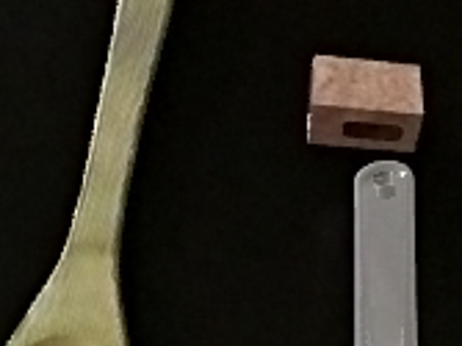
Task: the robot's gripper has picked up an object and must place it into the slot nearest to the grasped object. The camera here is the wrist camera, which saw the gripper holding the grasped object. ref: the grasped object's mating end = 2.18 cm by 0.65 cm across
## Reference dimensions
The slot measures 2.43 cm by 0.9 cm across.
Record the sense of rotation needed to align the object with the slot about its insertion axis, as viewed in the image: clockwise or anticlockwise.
clockwise

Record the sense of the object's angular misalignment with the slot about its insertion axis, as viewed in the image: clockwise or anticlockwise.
anticlockwise

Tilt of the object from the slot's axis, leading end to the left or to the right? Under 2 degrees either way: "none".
none

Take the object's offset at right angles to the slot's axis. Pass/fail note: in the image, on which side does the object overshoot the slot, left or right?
Right

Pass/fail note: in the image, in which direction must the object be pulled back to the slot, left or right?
Left

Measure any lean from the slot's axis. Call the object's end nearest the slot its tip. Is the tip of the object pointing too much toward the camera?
No
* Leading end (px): (384, 164)
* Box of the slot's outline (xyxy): [341, 121, 402, 141]
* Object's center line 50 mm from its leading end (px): (386, 260)
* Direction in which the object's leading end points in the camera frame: [-0.07, -0.56, 0.83]
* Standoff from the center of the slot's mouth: 0.0180 m
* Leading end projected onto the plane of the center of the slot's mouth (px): (382, 131)
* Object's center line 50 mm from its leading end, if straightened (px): (387, 273)
